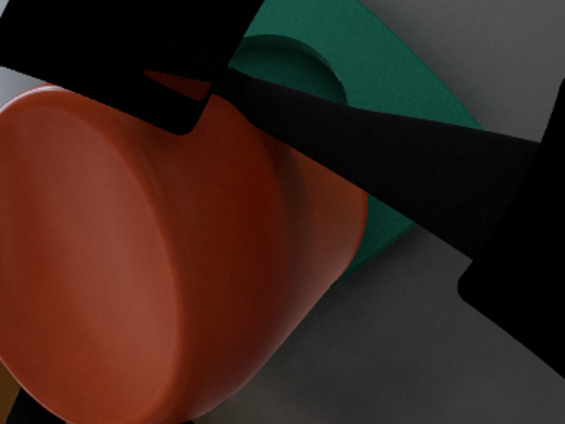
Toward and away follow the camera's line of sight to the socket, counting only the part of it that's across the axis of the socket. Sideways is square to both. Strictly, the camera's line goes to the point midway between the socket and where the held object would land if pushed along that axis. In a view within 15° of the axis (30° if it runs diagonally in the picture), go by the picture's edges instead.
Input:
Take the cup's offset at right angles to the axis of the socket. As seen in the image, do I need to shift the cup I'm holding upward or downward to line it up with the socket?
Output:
upward
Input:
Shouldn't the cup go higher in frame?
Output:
Yes
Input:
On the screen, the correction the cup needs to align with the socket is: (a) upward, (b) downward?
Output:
(a) upward
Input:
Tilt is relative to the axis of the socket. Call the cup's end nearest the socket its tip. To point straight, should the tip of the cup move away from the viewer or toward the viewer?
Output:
toward
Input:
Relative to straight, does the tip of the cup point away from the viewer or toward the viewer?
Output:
away
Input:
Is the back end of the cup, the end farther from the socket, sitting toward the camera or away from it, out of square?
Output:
Toward the camera
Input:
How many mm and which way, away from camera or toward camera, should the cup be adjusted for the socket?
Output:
18.3 mm away from the camera.
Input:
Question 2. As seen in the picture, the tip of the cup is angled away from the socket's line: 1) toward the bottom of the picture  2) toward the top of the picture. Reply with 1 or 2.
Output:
2
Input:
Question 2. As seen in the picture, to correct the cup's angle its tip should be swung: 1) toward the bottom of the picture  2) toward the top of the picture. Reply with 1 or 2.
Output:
1
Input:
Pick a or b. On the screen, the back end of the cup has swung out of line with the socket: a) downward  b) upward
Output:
a
